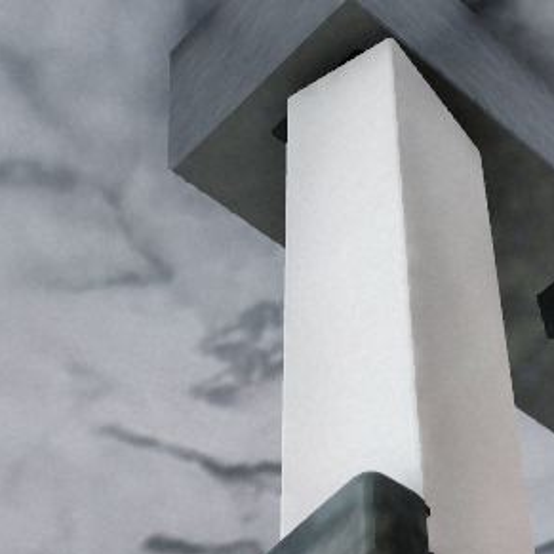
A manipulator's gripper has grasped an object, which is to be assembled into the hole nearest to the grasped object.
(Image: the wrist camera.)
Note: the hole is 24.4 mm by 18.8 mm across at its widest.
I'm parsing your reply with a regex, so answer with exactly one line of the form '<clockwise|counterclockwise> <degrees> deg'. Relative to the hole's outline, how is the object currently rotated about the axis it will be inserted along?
clockwise 12 deg

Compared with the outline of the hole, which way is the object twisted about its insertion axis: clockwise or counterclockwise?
It's twisted clockwise.

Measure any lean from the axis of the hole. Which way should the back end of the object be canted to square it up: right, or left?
It should be canted right.

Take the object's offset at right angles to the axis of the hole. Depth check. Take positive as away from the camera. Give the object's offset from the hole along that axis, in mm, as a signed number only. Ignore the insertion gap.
-3.7

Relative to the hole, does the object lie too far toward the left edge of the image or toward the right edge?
It lies too far toward the right edge.

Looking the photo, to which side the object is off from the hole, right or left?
Right

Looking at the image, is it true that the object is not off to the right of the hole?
No
